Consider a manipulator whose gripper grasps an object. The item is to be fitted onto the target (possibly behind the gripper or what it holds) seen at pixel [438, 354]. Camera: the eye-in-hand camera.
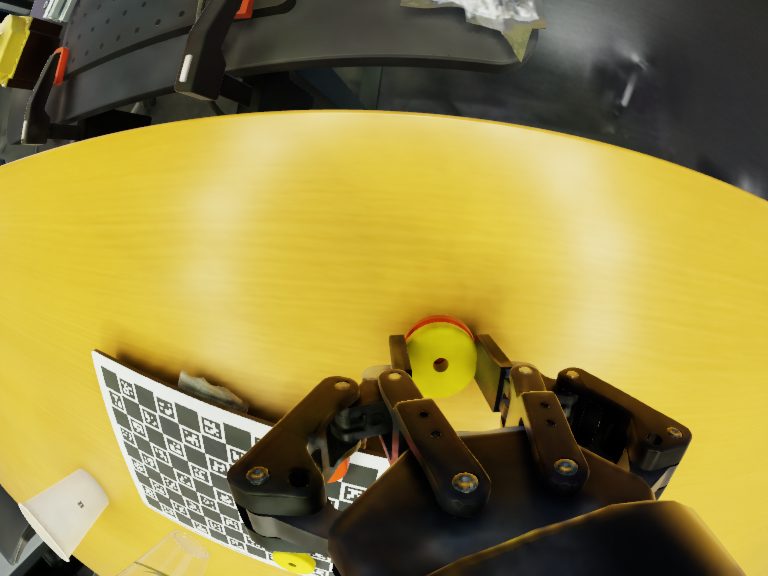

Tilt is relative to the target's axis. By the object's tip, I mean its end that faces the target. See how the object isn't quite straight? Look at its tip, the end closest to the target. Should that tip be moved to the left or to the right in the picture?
Right
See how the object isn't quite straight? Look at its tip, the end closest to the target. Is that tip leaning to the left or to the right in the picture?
Left
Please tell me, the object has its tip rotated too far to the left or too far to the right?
Too far to the left.
